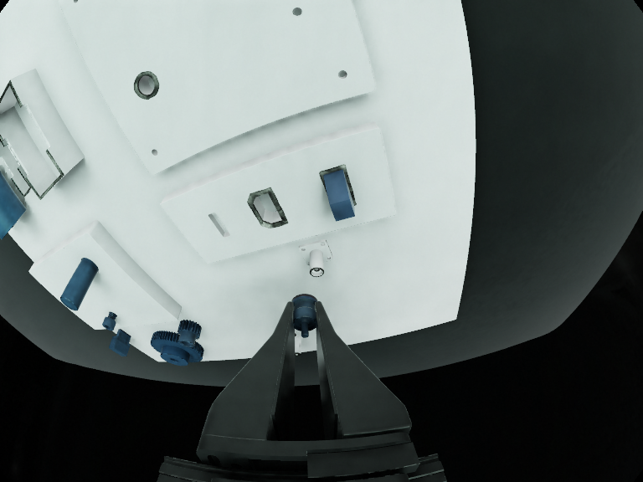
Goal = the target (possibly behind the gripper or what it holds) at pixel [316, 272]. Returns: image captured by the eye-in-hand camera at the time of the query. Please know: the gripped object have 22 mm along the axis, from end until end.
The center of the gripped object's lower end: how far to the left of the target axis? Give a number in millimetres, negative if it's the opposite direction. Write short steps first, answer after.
Leading end at [304, 302], target at [316, 272]
Gap along the axis ≈ 19.7 mm
Pushed straight on, it lands at [304, 273]
Its miss has a component of 12.2 px to the left
Scale that way ≈ 1.74 px/mm
Offset = 12.2 / 1.74 = 7.0 mm
So: +7.0
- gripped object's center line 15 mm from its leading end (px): [304, 324]
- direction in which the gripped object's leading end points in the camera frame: [-0.05, -0.59, 0.81]
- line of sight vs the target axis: 50°
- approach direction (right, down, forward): [-0.03, -0.69, 0.73]
